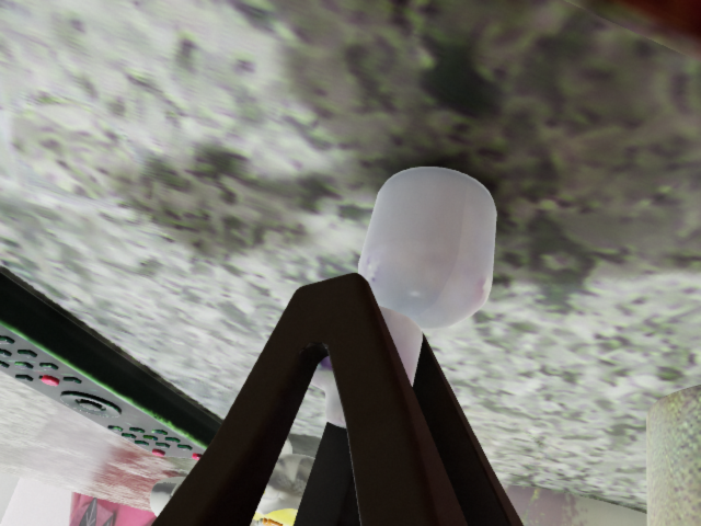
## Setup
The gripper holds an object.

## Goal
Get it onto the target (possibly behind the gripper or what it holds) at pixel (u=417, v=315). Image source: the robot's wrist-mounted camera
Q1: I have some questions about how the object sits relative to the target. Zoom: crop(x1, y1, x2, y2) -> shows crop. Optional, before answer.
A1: crop(190, 186, 530, 526)
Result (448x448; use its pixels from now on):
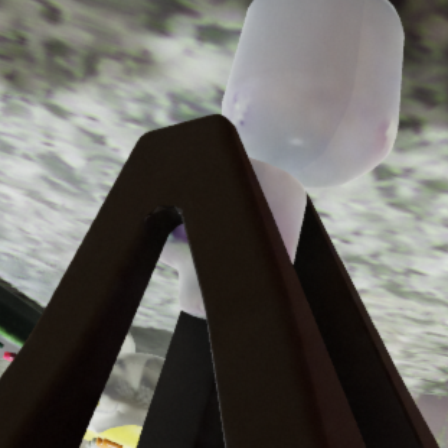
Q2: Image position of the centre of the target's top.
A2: [299, 171]
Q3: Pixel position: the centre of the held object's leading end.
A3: [233, 178]
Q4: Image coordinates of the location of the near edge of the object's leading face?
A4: [236, 150]
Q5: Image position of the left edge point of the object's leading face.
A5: [159, 163]
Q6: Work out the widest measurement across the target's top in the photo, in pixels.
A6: 104 px
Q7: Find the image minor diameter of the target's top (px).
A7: 46 px
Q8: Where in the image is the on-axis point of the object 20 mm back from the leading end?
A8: [206, 308]
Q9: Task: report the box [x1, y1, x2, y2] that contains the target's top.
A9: [248, 145, 351, 194]
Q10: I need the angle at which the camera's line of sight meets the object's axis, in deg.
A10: 70 degrees
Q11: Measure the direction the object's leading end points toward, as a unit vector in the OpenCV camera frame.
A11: [0.20, -0.89, 0.41]
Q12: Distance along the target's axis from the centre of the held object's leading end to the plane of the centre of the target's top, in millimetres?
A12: 7.9 mm
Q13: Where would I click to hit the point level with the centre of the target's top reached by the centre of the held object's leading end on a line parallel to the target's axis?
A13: [243, 133]
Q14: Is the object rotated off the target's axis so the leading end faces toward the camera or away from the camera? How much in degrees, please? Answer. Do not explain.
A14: Toward, 5 degrees
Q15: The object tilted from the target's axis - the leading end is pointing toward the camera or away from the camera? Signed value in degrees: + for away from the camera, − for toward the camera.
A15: -5
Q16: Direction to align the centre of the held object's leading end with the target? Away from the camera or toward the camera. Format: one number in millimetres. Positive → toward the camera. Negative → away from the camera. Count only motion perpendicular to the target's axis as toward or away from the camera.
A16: -9.3
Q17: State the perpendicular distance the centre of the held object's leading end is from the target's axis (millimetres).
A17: 13.7 mm
